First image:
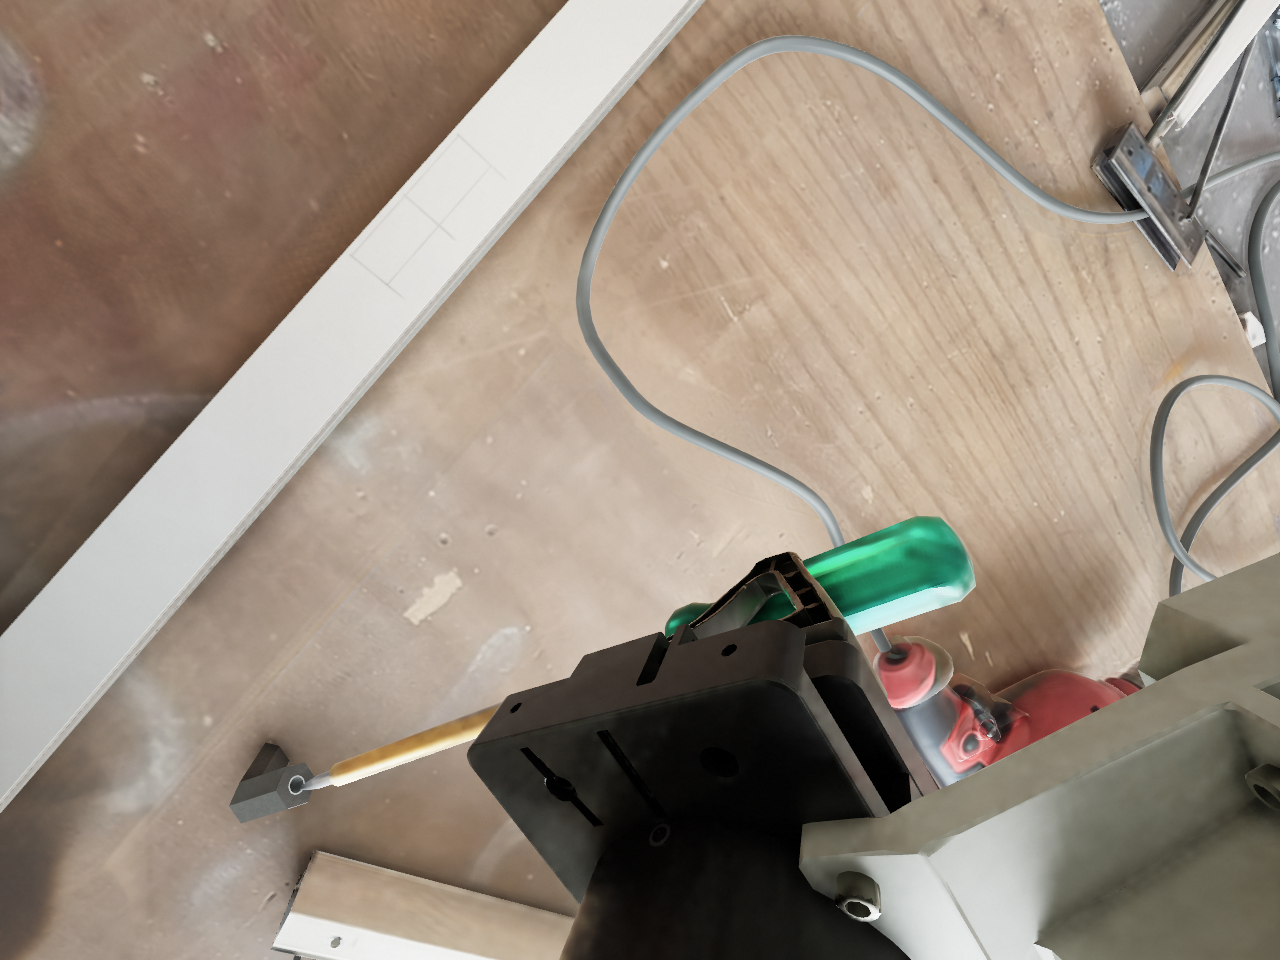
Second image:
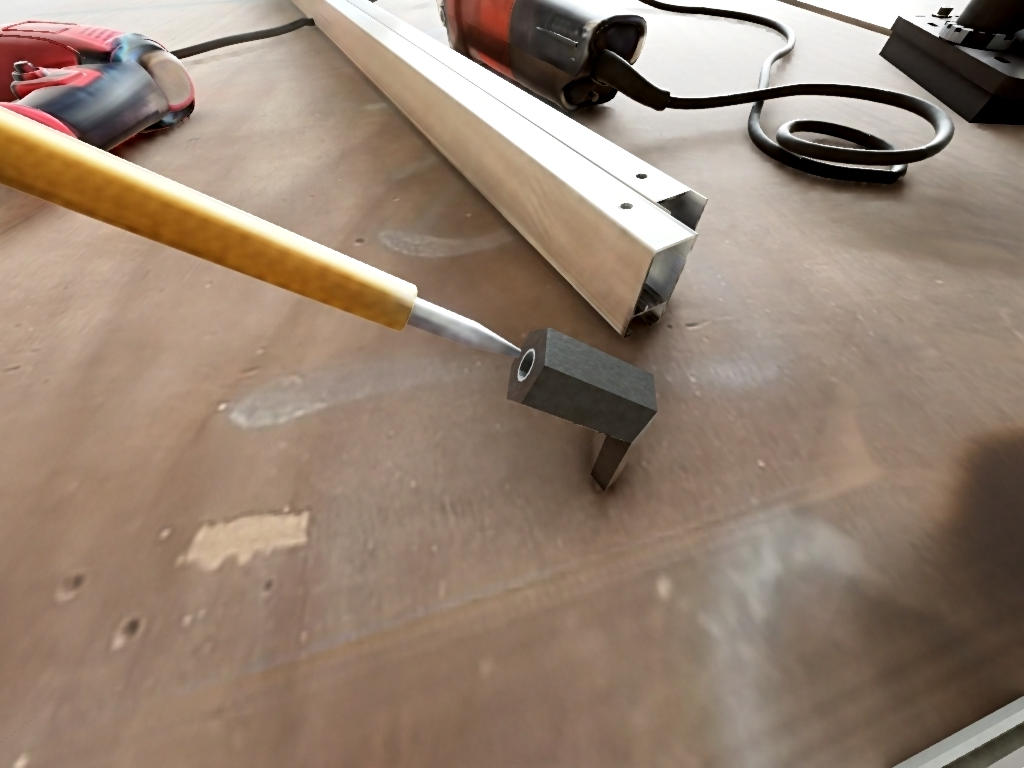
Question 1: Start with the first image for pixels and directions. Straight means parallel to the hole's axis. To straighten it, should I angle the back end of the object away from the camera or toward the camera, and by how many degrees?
Away from the camera, 5 degrees
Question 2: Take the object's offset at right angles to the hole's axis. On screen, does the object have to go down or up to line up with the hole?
Up
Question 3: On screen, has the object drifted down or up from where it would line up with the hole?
Down
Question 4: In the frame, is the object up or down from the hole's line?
It's down from the line in the frame.
